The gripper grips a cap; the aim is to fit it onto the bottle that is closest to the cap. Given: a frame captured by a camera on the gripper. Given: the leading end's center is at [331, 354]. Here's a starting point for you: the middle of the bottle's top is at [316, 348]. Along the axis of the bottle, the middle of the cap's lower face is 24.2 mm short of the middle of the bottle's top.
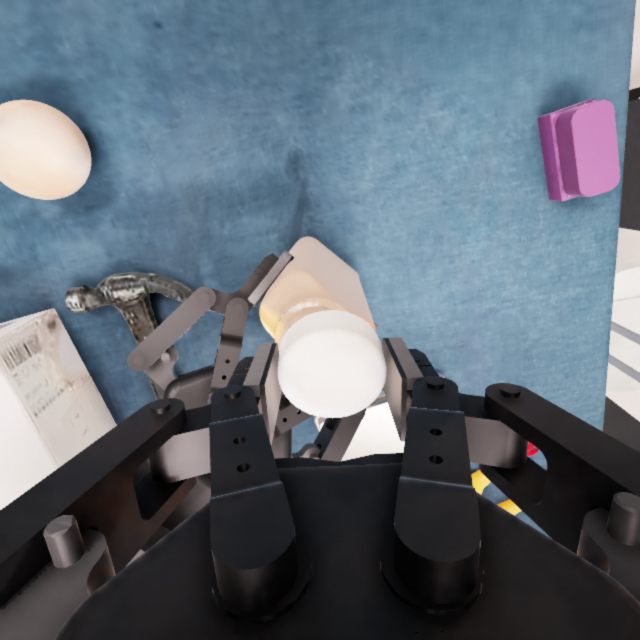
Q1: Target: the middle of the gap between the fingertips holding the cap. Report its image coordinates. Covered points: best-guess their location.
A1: [331, 369]

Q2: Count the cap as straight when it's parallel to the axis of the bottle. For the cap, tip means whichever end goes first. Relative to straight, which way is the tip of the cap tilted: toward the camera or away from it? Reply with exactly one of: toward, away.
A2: toward

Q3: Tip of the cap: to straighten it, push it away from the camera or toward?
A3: Away

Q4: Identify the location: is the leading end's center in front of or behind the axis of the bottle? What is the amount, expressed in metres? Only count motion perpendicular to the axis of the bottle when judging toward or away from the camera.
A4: In front, 0.008 m

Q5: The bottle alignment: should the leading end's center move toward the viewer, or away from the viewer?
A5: Away

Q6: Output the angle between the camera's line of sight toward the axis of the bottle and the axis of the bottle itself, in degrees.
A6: 23.4°

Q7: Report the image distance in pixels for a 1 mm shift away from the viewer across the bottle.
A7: 2.0

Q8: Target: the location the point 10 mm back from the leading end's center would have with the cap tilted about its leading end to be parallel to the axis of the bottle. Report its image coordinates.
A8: [331, 365]

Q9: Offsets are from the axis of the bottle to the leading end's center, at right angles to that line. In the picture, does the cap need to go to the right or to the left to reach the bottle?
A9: It needs to go to the left.

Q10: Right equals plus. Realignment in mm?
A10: -6 mm

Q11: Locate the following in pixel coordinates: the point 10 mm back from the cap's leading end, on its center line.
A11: [331, 369]

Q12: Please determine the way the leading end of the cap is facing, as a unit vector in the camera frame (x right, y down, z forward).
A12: [-0.01, -0.50, 0.87]
